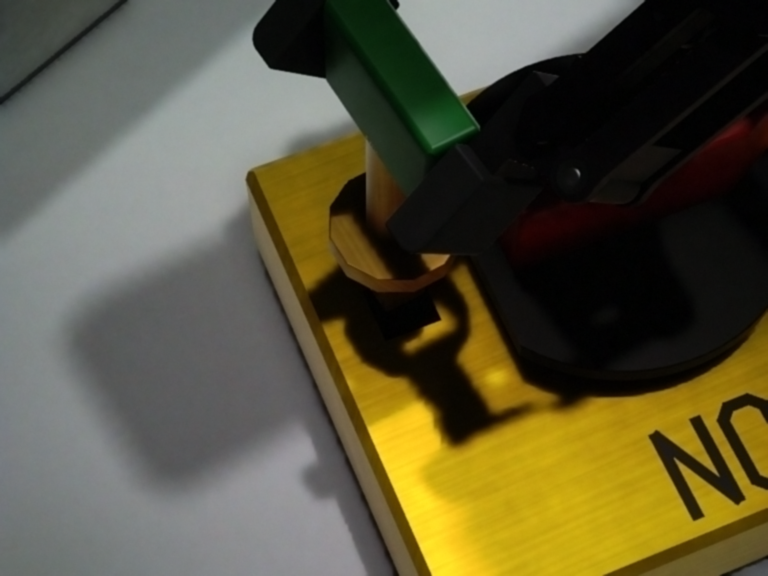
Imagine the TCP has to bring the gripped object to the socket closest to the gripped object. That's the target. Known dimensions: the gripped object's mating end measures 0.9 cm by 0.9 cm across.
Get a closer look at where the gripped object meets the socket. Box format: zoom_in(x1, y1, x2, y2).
zoom_in(310, 190, 480, 360)
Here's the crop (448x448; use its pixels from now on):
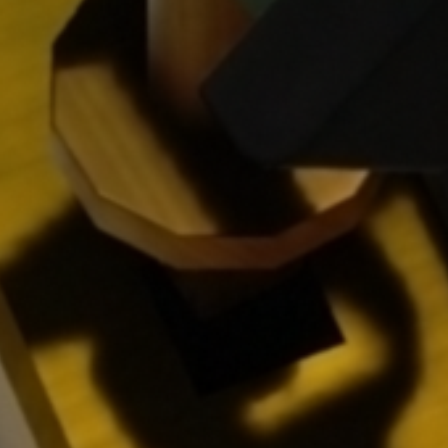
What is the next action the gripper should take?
Turn the gripped object 8° clockwise, as seen from its rear end. Shift the gripped object 1.6 mm to the right and 2.8 mm toward the viewer. Then push it straight in.
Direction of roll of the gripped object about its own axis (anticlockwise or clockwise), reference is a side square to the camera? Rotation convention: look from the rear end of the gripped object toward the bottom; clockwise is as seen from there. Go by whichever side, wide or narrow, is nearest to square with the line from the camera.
Anticlockwise
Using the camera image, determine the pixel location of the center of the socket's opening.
(242, 304)
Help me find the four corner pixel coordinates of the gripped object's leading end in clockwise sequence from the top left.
(146, 248), (239, 201), (294, 283), (200, 331)
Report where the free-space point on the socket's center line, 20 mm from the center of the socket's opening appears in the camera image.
(243, 175)
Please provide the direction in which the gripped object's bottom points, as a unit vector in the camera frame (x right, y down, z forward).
[-0.01, 0.47, 0.88]
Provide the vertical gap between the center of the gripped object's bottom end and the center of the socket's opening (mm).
0.8 mm
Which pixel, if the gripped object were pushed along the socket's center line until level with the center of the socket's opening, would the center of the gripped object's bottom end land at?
(220, 271)
